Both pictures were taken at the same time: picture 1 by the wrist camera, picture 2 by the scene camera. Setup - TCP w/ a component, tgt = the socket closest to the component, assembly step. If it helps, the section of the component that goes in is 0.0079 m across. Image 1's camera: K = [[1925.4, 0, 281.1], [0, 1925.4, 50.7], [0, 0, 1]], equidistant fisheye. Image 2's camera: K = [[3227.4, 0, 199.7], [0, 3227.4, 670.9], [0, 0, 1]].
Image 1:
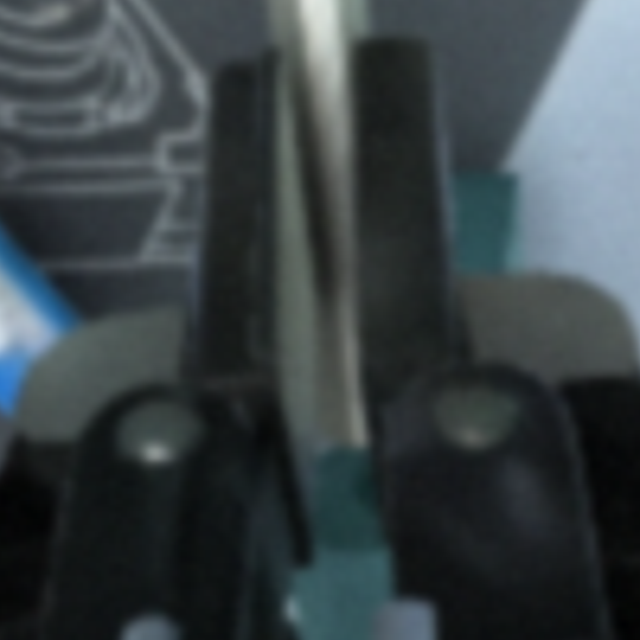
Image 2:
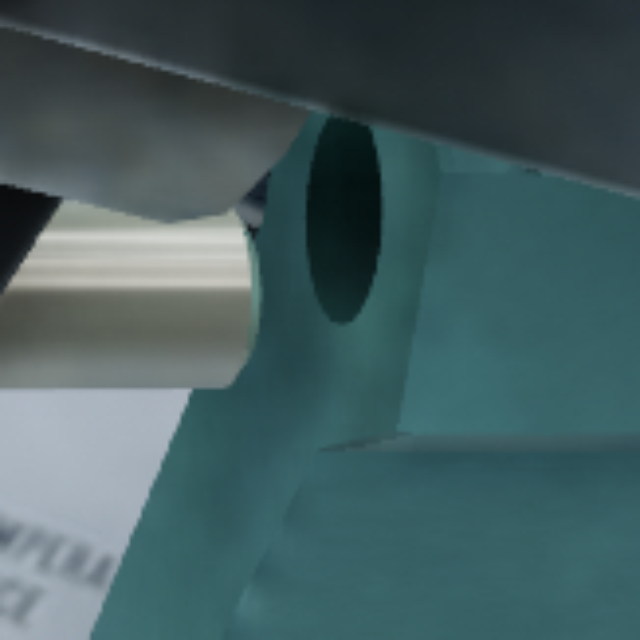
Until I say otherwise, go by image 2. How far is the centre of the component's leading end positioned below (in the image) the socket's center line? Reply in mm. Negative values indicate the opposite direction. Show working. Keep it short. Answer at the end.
Leading end at (238, 295), socket at (342, 215)
Gap along the axis ≈ 5.1 mm
Pushed straight in, it lands at (350, 297)
Its miss has a component of 81.6 px down in the image
Scale that way ≈ 23.24 px/mm
Offset = 81.6 / 23.24 = 3.5 mm
Answer: 3.5
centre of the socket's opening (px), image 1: (404, 485)
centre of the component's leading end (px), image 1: (363, 429)
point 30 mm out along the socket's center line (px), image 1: (374, 182)
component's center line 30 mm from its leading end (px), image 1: (329, 118)
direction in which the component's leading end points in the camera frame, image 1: [0.11, 0.93, 0.34]
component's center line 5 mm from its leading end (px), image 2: (126, 295)
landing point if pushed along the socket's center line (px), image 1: (368, 477)
